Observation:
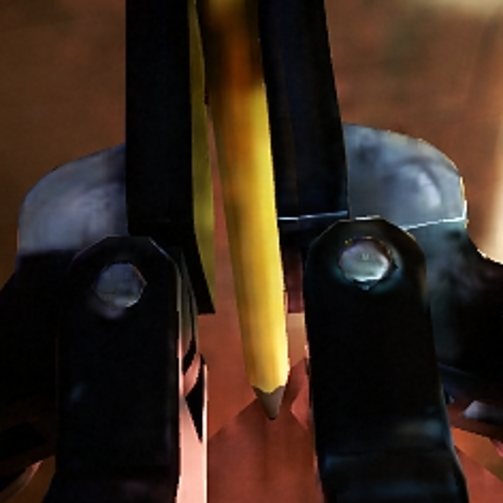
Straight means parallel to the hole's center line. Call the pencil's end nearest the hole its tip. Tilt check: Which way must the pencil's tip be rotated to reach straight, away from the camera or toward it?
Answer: The tip must be rotated 5° toward the camera.
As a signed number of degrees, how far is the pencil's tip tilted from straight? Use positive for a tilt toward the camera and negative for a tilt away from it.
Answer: -5°
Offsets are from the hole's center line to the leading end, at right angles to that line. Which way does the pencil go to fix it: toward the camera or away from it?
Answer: Away from the camera, 1.9 mm.
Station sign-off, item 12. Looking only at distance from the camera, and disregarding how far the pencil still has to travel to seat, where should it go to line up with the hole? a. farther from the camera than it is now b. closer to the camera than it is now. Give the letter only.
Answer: a
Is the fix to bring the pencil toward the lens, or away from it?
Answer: Away from the lens, 1.9 mm.
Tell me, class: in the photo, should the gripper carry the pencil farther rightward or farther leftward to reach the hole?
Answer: It should carry it farther rightward.
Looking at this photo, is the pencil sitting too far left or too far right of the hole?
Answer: It's sitting too far left.
